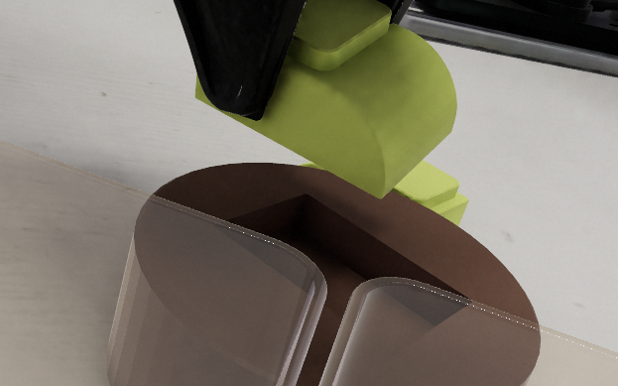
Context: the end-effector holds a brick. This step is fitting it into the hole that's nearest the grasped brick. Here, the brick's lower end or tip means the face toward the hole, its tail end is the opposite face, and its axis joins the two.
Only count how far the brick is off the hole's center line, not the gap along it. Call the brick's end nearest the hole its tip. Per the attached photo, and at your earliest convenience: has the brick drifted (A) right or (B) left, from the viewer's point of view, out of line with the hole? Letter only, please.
B
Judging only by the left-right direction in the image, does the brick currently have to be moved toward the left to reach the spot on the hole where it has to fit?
No
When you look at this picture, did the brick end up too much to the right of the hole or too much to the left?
left
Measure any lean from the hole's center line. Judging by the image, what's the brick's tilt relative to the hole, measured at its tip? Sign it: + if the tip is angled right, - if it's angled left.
5°
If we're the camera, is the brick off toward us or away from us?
away from us
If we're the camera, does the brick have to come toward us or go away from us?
toward us
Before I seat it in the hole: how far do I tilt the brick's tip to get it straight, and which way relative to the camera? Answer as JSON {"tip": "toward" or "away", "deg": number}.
{"tip": "toward", "deg": 14}
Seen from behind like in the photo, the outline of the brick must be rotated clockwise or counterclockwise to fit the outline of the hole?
clockwise
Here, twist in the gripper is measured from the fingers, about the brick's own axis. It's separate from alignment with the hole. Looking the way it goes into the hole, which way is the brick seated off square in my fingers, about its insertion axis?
Counterclockwise
